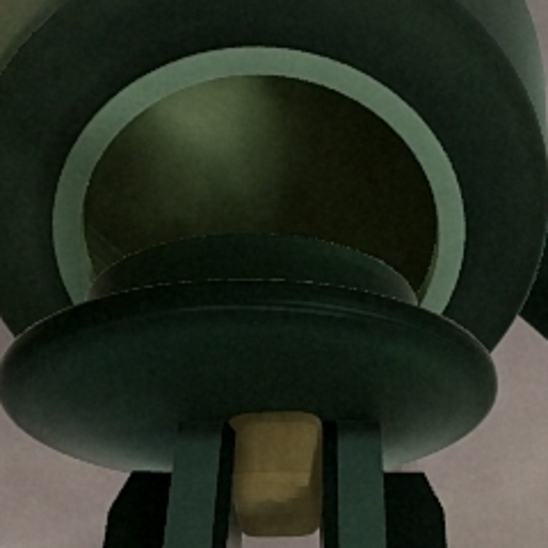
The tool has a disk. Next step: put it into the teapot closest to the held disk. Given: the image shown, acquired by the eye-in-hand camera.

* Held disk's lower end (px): (253, 314)
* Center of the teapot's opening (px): (262, 246)
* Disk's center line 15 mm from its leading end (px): (252, 424)
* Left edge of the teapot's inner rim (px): (78, 239)
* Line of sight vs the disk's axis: 64°
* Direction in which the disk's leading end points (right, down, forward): [-0.04, -0.90, 0.43]
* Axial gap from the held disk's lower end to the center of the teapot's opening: 19.0 mm
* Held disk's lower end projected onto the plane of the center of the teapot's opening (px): (256, 242)
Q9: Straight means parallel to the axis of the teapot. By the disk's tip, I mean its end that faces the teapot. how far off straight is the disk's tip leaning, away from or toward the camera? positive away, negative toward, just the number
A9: -32°
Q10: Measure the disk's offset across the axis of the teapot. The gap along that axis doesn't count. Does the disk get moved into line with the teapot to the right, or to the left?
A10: right
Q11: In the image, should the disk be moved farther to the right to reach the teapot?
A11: Yes
